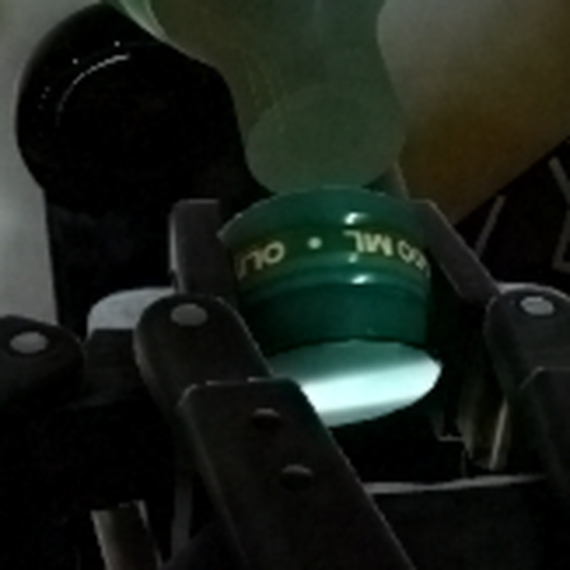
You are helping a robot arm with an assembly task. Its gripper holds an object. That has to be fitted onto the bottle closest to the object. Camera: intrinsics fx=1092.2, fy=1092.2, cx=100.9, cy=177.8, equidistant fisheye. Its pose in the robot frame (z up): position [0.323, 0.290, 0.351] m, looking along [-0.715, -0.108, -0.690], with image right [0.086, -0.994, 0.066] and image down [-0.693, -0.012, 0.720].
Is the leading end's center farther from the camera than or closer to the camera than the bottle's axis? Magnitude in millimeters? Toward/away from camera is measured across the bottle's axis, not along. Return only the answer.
Farther, 3.6 mm
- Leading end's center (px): (317, 241)
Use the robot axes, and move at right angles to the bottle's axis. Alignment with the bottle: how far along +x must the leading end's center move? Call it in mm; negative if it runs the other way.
5.5
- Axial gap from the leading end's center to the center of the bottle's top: 14.9 mm
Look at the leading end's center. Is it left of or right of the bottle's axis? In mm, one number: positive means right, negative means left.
-5.4
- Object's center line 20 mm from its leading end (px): (332, 366)
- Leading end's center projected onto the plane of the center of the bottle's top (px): (298, 168)
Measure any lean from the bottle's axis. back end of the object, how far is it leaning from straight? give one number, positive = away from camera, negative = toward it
+8°
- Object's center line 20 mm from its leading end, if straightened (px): (345, 354)
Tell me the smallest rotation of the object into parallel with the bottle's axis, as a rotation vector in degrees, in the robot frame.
[3, 10, 0]
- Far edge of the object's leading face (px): (332, 289)
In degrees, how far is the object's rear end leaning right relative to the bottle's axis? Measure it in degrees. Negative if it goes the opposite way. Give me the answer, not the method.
-6
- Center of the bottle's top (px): (327, 143)
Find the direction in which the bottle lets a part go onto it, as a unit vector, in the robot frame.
[0.00, 0.00, -1.00]
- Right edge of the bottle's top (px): (407, 120)
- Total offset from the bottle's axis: 6.5 mm
